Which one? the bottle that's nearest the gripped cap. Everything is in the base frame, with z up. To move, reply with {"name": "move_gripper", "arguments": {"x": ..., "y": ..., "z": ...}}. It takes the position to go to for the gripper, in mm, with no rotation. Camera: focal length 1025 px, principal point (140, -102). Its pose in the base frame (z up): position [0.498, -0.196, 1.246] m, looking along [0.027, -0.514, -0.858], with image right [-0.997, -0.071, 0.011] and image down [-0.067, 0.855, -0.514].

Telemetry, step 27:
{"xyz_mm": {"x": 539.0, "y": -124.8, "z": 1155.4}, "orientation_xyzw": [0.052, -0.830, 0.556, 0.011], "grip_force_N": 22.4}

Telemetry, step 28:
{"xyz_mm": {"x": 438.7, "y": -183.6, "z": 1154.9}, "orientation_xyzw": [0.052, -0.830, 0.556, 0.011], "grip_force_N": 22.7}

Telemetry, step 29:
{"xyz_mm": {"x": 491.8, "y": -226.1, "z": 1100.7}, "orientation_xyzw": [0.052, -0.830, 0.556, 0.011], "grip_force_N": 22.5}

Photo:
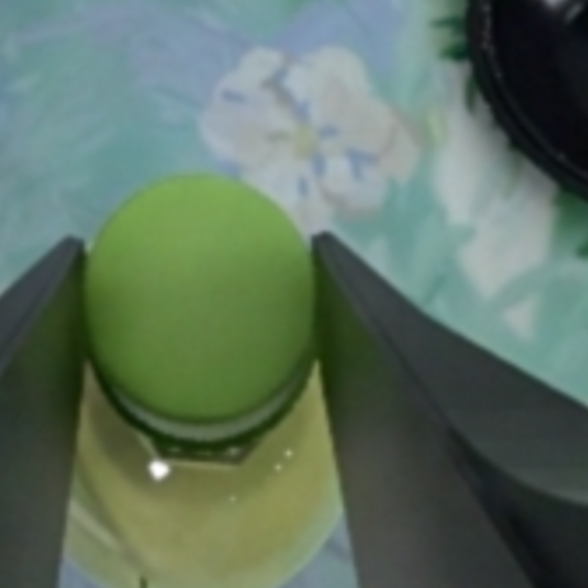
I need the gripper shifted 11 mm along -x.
{"name": "move_gripper", "arguments": {"x": 480.8, "y": -226.1, "z": 1100.7}}
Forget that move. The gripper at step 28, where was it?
{"x": 438.7, "y": -183.6, "z": 1154.9}
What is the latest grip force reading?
22.5 N
